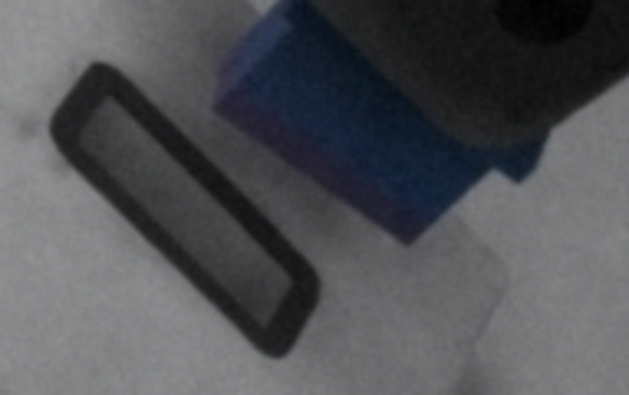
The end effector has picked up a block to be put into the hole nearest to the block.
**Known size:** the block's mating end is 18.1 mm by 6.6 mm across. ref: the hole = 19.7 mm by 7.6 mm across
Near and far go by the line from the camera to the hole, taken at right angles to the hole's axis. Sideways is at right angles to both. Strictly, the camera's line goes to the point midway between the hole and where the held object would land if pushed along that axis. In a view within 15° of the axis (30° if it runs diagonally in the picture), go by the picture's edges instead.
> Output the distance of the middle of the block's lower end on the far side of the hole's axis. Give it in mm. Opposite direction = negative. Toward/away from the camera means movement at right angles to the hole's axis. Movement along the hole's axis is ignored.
6
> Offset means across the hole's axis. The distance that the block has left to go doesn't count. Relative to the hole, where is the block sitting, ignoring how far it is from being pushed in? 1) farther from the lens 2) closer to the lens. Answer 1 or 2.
1
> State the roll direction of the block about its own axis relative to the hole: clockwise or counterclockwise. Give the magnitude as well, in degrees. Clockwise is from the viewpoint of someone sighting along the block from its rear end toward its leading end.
Counterclockwise, 12°
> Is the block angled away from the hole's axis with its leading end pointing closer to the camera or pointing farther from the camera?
Closer
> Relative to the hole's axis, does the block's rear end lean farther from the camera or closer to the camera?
Farther
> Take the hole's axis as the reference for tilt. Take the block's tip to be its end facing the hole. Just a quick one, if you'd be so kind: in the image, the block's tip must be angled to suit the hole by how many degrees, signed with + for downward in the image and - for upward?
-6°
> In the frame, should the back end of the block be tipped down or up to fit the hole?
down
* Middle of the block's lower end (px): (313, 154)
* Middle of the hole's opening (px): (188, 208)
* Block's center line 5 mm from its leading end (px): (357, 111)
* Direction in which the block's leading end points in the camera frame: [-0.60, 0.62, 0.51]
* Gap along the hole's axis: 8 mm
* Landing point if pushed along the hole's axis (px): (244, 207)
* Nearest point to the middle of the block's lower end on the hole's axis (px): (258, 154)
